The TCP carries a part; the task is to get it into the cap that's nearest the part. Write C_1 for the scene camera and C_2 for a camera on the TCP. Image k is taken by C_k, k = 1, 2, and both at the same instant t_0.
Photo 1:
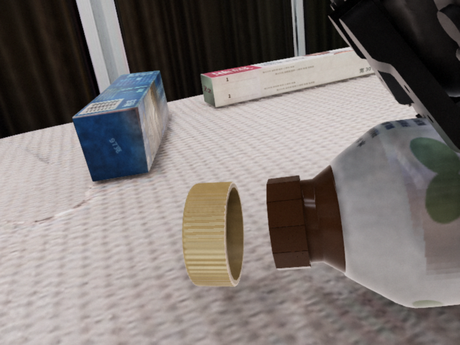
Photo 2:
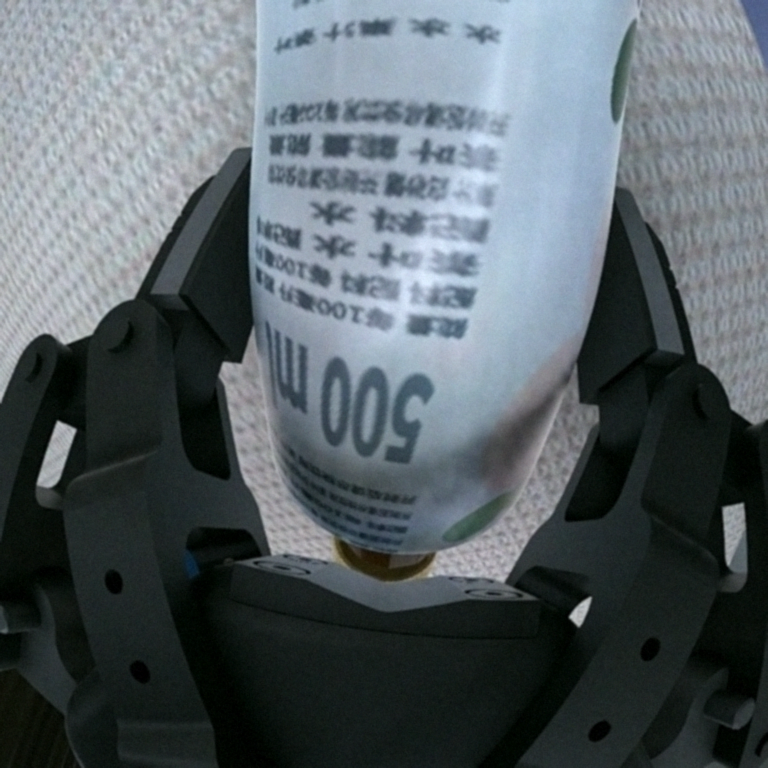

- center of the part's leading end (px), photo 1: [273, 224]
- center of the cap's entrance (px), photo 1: [235, 233]
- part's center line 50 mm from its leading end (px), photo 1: [423, 209]
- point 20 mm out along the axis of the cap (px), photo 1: [290, 231]
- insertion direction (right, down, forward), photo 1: [-0.98, 0.05, 0.19]
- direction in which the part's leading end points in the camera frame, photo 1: [-0.97, 0.13, 0.20]
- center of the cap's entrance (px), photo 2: [386, 535]
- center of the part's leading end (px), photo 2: [391, 522]
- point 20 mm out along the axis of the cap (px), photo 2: [392, 501]
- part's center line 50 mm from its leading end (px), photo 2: [407, 405]
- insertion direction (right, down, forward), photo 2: [-0.09, 0.82, 0.57]
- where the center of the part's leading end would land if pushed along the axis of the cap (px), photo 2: [387, 544]
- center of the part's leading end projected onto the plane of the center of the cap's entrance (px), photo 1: [234, 225]

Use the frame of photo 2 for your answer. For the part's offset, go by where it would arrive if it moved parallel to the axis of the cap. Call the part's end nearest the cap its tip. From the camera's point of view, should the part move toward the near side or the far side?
Toward the far side.

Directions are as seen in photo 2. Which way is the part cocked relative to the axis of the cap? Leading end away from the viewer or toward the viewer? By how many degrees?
away, 4°

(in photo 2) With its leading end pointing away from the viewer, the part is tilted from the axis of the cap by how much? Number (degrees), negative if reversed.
4

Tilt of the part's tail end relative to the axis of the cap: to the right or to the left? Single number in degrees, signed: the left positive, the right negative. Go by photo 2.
1

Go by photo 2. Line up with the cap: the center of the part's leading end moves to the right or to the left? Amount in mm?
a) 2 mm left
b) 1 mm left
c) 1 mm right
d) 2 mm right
b

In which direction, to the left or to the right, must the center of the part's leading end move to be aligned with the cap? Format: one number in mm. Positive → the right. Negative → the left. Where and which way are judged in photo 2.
-1
